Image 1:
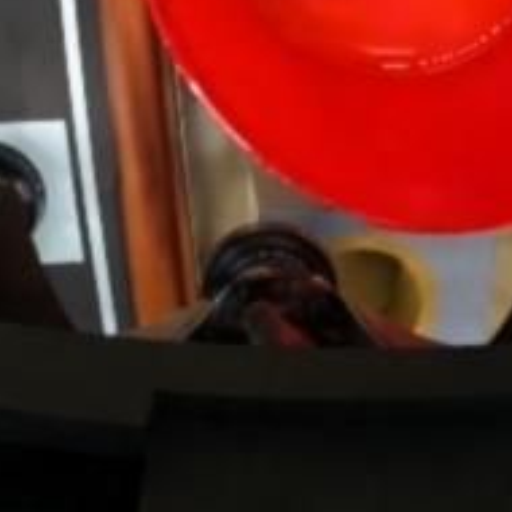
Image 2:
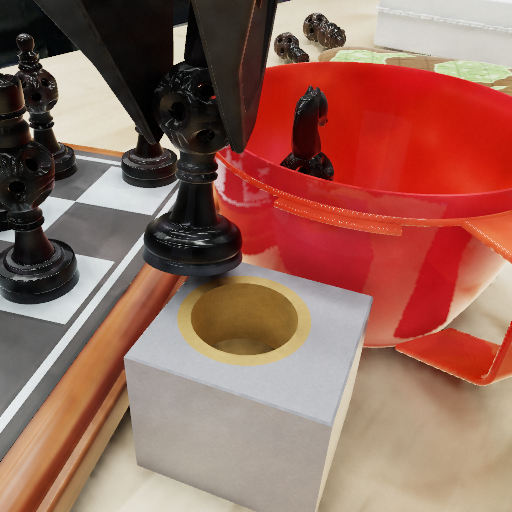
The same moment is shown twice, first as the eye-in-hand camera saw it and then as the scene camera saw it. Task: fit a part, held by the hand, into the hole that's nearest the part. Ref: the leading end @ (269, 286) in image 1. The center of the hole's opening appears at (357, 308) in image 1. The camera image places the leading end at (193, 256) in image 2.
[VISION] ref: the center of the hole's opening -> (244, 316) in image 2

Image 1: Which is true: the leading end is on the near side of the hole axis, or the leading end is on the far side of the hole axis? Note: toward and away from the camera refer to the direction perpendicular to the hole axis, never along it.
Near side
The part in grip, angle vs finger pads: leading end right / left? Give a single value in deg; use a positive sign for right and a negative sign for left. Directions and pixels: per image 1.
-3
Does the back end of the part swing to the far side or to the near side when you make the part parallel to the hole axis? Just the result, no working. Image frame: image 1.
Far side
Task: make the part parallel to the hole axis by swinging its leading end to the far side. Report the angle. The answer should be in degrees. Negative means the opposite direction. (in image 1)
-12
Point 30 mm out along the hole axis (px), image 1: (381, 364)
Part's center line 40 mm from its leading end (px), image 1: (276, 329)
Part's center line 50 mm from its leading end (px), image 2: (199, 90)
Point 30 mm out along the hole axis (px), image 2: (249, 231)
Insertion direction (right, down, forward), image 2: [-0.05, 0.82, 0.58]
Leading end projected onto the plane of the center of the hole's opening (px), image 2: (193, 278)
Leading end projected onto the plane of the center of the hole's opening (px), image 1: (266, 272)
